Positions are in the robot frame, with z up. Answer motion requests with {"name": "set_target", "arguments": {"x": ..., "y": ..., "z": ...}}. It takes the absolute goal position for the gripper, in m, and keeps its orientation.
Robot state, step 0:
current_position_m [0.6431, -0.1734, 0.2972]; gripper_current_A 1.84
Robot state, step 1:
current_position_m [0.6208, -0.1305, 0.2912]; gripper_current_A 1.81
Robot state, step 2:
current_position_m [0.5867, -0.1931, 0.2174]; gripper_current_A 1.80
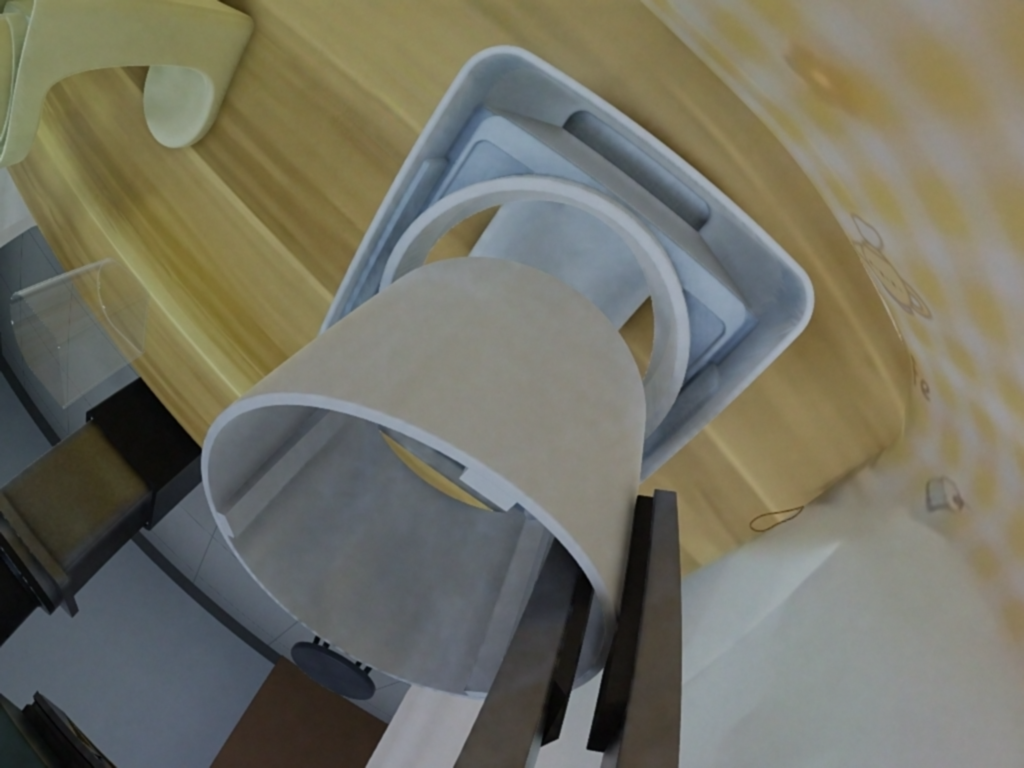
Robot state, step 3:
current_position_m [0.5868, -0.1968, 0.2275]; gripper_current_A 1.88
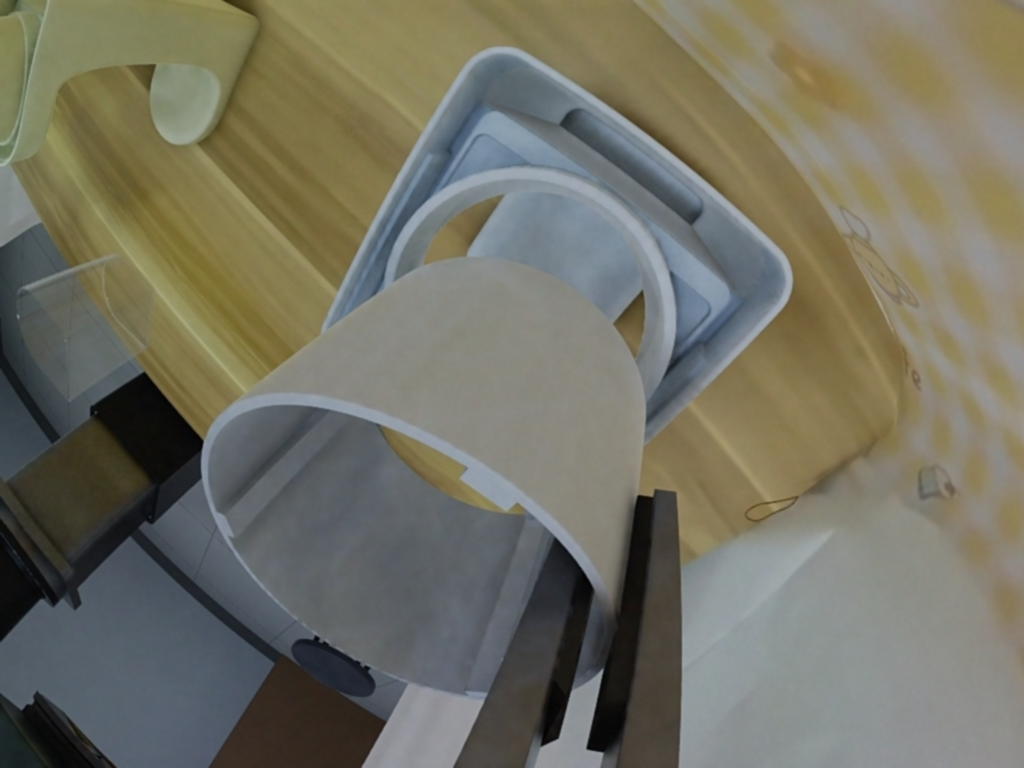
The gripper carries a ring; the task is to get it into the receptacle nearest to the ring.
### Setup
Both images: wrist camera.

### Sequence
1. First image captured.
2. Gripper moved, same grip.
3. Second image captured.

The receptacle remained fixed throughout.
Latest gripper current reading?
1.88 A
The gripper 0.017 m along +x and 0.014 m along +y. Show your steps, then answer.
Now at [0.5868, -0.1968, 0.2275]
Move by [0.0170, 0.0140, 0.0000]
x: 0.5868 + 0.0170 = 0.6038
y: -0.1968 + 0.0140 = -0.1828
z: 0.2275 + 0.0000 = 0.2275
So: {"name": "set_target", "arguments": {"x": 0.6038, "y": -0.1828, "z": 0.2275}}
